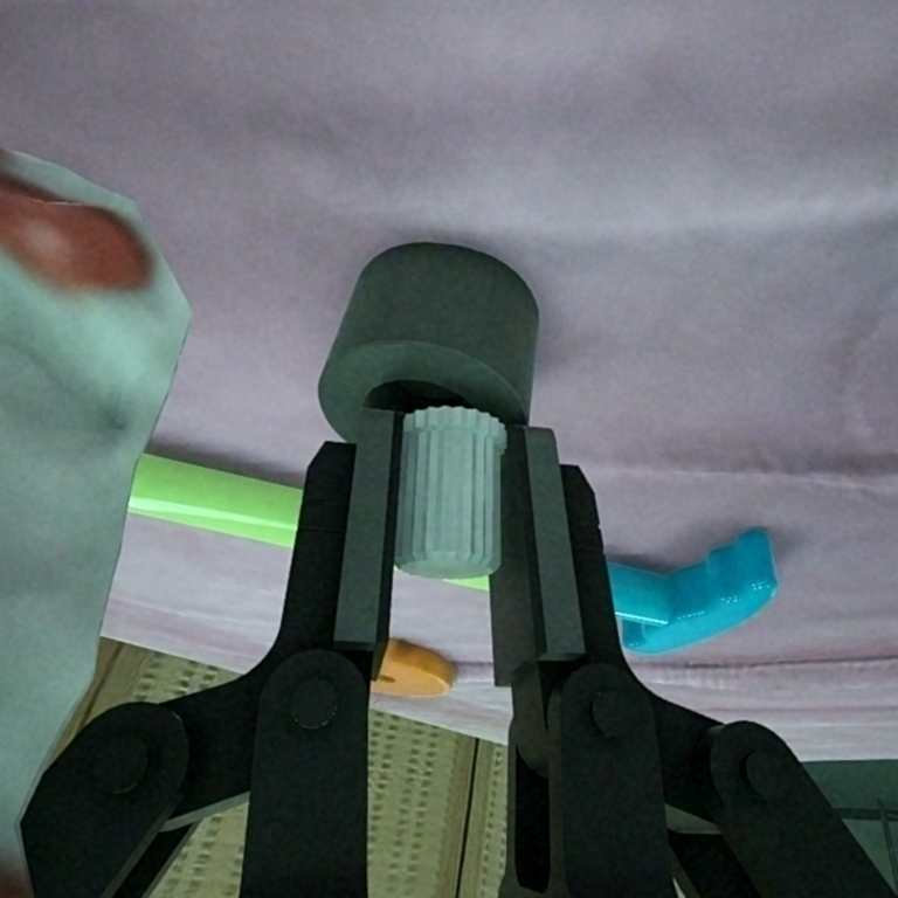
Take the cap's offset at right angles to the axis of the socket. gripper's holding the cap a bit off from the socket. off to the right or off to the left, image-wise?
to the right

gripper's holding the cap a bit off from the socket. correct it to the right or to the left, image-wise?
to the left

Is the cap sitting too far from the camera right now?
No

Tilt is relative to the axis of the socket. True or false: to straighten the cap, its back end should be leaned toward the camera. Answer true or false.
true

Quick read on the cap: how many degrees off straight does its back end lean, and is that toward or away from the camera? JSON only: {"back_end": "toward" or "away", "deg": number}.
{"back_end": "away", "deg": 10}

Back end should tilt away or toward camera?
toward

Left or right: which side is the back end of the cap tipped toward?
Right

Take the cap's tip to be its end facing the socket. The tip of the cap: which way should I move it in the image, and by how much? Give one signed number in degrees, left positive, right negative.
-9°

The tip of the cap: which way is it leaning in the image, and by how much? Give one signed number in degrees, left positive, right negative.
9°
